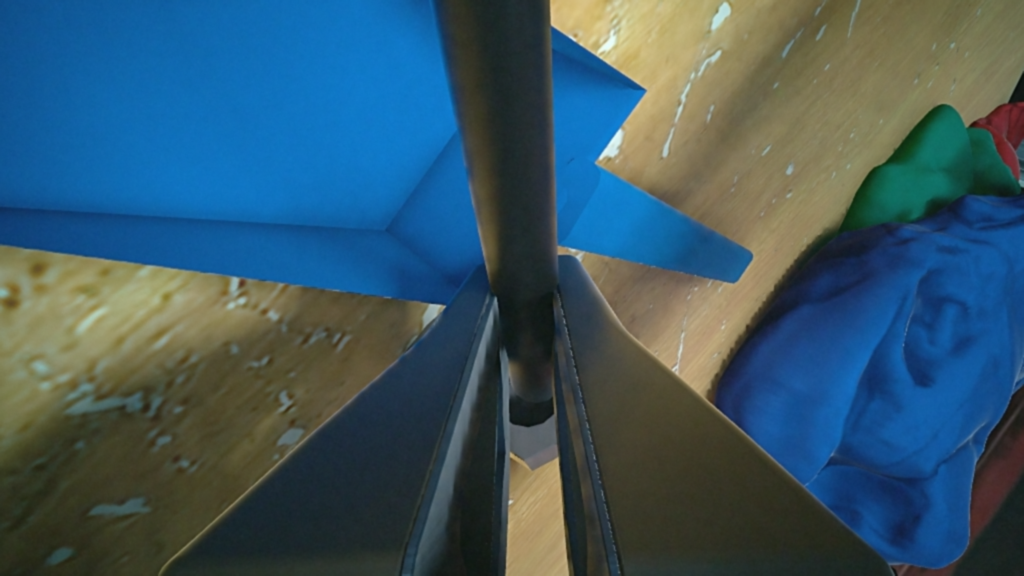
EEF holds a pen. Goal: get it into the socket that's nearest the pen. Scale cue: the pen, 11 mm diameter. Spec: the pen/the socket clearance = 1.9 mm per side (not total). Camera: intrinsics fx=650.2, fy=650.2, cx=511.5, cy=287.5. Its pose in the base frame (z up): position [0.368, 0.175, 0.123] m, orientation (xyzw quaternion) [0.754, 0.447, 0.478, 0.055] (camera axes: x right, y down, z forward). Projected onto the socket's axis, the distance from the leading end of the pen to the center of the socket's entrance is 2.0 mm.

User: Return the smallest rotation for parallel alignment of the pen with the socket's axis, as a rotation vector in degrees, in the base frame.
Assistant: [1, 4, 7]

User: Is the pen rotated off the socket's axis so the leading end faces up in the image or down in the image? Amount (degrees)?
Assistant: down, 8°

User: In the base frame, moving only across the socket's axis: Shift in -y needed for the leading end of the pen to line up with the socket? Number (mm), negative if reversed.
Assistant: 3.0

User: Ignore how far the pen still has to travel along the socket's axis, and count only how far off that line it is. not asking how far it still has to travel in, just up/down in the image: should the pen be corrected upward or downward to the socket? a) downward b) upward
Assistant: a

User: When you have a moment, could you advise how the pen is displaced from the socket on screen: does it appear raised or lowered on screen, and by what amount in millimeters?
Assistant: Raised, 2.2 mm

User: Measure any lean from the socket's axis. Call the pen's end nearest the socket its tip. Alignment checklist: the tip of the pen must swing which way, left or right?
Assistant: right

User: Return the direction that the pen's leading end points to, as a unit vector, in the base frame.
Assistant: [0.99, 0.06, -0.16]

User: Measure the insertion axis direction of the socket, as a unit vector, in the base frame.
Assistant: [0.96, 0.18, -0.22]
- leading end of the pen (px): x=536, y=380
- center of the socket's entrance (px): x=527, y=392
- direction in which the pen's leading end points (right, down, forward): [0.08, 0.50, 0.86]
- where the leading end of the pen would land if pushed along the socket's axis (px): x=537, y=382
